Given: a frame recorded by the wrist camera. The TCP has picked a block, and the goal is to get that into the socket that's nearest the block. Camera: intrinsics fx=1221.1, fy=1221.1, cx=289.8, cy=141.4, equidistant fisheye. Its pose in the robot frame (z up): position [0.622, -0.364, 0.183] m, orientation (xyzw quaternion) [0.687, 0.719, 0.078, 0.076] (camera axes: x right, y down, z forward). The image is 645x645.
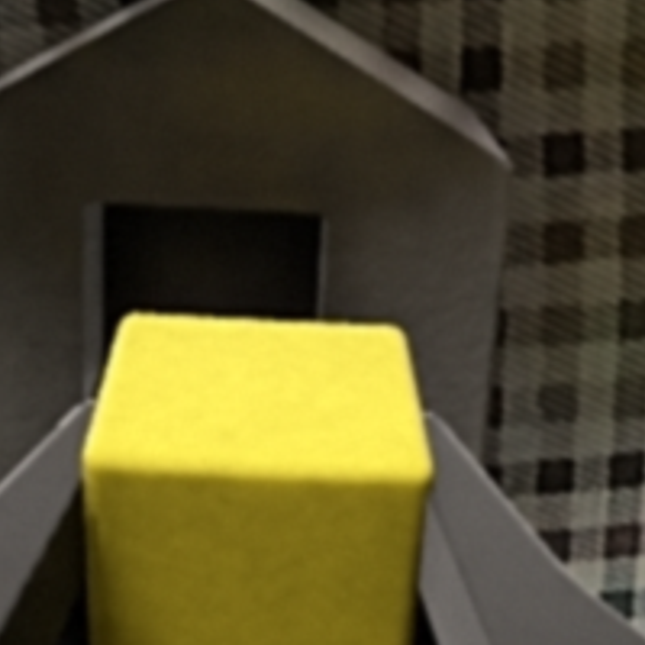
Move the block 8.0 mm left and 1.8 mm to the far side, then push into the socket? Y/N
No. Swing the block's rear end 4° to the near side, pivoting on its leading end. Then make that move, and slide it straight in.

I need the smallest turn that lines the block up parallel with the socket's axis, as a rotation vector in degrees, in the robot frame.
[0, -4, 0]

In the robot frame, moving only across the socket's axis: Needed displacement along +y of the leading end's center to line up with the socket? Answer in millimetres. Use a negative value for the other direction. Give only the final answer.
-8.1

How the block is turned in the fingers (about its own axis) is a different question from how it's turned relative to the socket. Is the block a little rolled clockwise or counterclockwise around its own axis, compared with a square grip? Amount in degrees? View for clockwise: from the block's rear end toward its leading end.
1° clockwise

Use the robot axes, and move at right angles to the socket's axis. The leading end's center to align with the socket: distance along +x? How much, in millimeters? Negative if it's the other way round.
1.1
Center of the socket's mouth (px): [201, 321]
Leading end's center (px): [258, 438]
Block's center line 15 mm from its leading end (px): [253, 521]
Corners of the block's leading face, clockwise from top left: [122, 308], [406, 322], [382, 553], [124, 540]
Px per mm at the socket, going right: 7.9
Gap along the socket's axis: 34.8 mm
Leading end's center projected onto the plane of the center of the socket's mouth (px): [265, 316]
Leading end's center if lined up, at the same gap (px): [177, 444]
